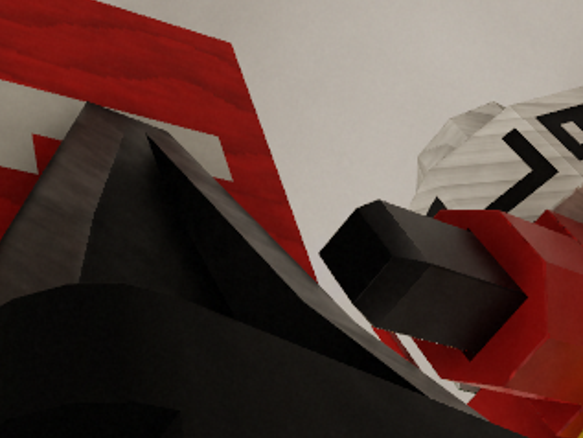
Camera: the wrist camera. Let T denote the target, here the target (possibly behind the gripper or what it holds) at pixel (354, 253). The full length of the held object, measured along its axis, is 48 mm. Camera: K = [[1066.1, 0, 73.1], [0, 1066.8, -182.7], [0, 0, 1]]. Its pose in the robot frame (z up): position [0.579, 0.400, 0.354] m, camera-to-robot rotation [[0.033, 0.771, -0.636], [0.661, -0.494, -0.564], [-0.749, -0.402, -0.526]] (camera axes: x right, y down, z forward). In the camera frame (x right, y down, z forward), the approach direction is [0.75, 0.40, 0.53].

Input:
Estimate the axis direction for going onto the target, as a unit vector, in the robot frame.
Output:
[0.00, 0.00, -1.00]

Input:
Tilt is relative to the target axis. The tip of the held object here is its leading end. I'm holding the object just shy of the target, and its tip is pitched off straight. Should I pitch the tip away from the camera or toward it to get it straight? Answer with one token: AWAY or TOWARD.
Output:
AWAY

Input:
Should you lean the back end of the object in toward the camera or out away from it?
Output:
toward

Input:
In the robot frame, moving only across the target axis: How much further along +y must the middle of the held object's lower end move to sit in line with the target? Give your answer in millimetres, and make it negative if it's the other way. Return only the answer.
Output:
0.0

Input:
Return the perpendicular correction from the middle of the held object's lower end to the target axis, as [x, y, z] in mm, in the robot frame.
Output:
[0.1, 0.0, 0.0]
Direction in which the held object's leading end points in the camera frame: [0.83, 0.34, 0.45]

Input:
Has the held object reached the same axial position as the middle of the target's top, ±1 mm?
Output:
No
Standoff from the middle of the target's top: 24.7 mm
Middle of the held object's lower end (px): (231, 215)
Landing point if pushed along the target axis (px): (354, 253)

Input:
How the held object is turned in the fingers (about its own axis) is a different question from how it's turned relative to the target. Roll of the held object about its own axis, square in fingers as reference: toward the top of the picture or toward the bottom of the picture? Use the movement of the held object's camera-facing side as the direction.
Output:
Down

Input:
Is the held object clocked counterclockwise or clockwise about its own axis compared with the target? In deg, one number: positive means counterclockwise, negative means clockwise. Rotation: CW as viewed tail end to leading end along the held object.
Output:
-9.5

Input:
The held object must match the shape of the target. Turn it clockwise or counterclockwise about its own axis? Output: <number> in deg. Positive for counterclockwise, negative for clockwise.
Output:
+9.5
